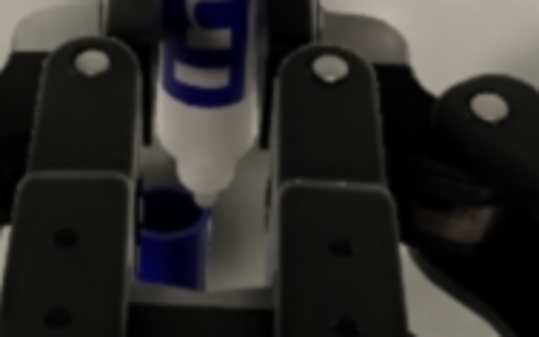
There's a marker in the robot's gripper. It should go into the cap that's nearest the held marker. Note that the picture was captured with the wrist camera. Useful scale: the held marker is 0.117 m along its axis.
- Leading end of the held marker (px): (204, 198)
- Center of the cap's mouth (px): (164, 210)
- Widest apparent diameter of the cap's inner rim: 75 px
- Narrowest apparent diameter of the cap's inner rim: 43 px
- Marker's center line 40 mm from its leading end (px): (210, 39)
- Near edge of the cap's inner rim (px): (163, 233)
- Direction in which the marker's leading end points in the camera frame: [0.00, 0.78, 0.63]
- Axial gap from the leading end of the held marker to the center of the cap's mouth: 7.5 mm
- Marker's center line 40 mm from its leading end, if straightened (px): (211, 4)
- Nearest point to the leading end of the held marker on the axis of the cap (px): (164, 178)
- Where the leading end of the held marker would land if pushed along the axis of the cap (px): (203, 231)
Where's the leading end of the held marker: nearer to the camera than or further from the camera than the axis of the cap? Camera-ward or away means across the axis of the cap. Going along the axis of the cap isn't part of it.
Nearer
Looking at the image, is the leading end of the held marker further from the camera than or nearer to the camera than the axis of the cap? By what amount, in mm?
Nearer, 6.6 mm
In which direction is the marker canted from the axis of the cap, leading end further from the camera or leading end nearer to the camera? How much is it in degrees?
Further, 16 degrees
